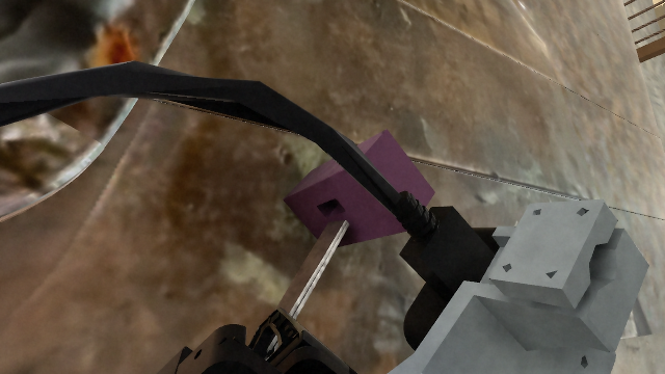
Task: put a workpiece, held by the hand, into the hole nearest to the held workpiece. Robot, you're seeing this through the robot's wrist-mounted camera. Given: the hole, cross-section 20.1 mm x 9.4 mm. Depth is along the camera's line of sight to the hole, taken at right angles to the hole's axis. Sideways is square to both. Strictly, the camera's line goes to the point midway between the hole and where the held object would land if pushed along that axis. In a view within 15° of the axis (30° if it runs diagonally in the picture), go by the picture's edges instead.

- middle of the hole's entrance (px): [330, 208]
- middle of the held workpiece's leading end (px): [339, 222]
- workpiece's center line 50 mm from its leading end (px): [294, 298]
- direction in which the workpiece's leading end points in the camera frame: [0.45, -0.69, 0.57]
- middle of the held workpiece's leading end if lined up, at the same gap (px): [328, 210]
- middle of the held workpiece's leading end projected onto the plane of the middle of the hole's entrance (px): [341, 220]
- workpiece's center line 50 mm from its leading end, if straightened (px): [284, 289]
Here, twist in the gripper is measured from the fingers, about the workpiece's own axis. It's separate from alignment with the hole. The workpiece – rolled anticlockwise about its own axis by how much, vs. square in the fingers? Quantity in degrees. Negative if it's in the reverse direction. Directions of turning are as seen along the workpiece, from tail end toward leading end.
-8.8
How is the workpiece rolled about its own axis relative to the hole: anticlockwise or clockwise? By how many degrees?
clockwise, 9.7°
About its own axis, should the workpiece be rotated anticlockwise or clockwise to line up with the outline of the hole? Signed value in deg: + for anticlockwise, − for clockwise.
9.7
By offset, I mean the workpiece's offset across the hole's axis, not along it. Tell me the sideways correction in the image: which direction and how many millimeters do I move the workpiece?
Left, 8.8 mm
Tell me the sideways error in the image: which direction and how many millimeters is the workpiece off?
Right, 8.8 mm
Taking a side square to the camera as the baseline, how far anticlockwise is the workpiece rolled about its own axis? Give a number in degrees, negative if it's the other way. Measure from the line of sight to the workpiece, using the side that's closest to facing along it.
-33.4
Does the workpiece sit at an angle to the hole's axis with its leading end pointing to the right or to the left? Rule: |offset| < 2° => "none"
left
